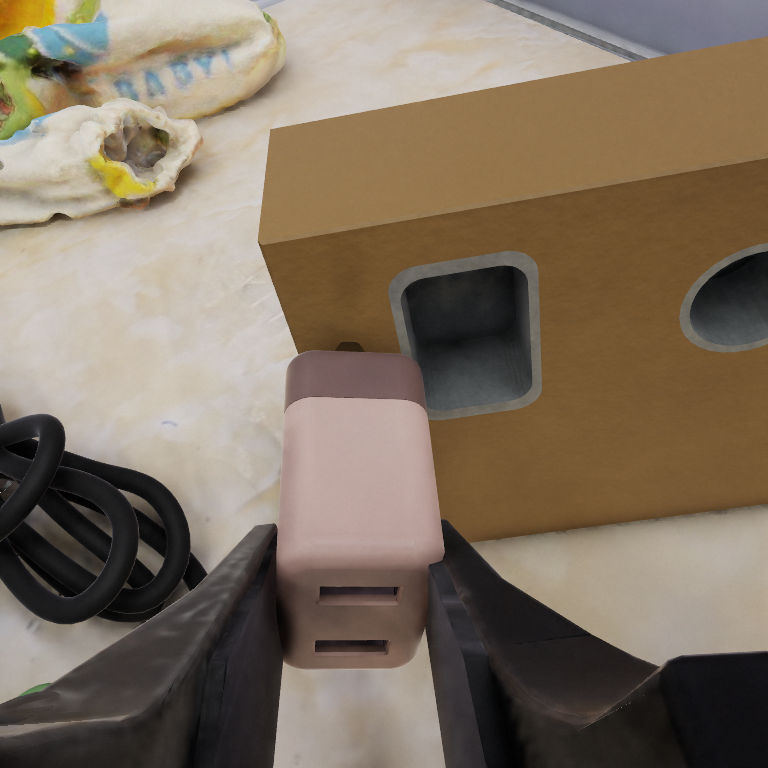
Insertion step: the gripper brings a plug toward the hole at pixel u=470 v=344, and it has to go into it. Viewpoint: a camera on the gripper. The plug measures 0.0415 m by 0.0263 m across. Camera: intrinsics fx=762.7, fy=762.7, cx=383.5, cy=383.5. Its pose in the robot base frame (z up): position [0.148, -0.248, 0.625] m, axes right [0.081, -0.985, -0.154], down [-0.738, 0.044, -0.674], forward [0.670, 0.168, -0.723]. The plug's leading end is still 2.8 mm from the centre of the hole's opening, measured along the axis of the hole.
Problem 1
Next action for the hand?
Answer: Twist the plug 16 degrees counterclockwise, as seen from its tail end. Shift the plug 27.9 mm right. Then guide it straight in.
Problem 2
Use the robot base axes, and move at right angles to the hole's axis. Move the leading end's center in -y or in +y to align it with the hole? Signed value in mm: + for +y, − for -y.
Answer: -27.6
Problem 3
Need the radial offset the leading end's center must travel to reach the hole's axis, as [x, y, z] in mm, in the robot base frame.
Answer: [3.6, -27.6, -2.0]
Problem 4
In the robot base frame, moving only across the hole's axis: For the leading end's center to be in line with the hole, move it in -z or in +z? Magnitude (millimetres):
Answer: -z, 2.0 mm
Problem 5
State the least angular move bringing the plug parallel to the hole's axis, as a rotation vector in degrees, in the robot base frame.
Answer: [0, -1, -1]
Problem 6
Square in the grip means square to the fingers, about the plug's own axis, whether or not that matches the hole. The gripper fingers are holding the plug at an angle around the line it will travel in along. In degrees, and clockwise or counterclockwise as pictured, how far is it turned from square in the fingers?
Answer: 7 degrees, clockwise
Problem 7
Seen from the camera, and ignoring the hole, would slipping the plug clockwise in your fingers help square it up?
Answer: No
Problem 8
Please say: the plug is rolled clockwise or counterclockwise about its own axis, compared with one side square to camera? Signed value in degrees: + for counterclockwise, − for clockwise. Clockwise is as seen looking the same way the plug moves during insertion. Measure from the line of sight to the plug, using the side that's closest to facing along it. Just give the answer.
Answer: -5
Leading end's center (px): (347, 364)
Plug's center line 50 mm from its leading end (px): (353, 560)
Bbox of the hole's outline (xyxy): [396, 261, 533, 413]
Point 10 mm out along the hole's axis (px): (476, 376)
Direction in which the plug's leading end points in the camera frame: [-0.05, -0.71, 0.70]
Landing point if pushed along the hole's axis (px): (347, 355)
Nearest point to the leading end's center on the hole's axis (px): (471, 353)
